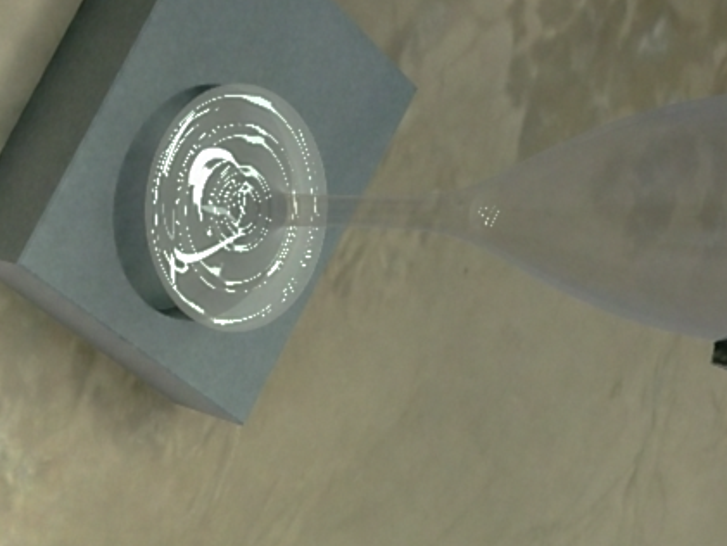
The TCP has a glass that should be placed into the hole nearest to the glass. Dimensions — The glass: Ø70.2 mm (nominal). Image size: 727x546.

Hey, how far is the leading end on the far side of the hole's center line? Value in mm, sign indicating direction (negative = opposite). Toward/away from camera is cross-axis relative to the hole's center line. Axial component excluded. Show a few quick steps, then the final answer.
Leading end at (234, 209), hole at (205, 204)
Gap along the axis ≈ 26.9 mm
Pushed straight in, it lands at (173, 197)
Its miss has a component of 32.7 px closer to the camera
Scale that way ≈ 2.48 px/mm
Offset = 32.7 / 2.48 = 13.2 mm
Answer: -13.2

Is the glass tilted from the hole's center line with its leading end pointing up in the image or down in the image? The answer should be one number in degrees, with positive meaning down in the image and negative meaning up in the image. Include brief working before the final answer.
Leading end at (234, 209)
50 mm back along its center line: (366, 210)
If it were straight, that would be at (361, 234)
The difference has a component of 24.1 px up in the image
At about 3.83 px/mm, that's 24.1 / 3.83 = 6.3 mm
Its tail end leans asin(6.3 / 50) = 7° that way, so its leading end points down in the image
Answer: 7

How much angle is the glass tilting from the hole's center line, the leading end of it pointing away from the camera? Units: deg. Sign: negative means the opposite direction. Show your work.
If it were straight, the glass would be seen about 43° from end-on
It's seen about 44° from end-on
Its tail end leans 44 - 43 = 1° farther from the camera, so its leading end points closer to the camera
Answer: -1
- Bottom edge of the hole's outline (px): (181, 320)
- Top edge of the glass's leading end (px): (249, 86)
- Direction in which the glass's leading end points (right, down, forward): [-0.63, -0.12, 0.77]
